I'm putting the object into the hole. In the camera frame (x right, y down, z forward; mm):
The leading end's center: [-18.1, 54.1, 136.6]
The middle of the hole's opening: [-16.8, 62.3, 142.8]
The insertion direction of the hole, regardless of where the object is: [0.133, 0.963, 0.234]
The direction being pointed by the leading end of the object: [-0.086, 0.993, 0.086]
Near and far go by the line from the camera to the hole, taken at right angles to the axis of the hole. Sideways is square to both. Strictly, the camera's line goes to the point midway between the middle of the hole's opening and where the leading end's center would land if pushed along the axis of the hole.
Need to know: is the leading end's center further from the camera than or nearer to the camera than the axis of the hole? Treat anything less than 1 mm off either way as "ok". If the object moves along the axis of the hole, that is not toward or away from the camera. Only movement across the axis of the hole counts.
Nearer
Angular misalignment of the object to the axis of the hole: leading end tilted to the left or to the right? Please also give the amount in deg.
14° left
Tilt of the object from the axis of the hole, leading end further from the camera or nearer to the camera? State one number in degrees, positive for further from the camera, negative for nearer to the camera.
-6
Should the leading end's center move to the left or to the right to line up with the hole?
Right
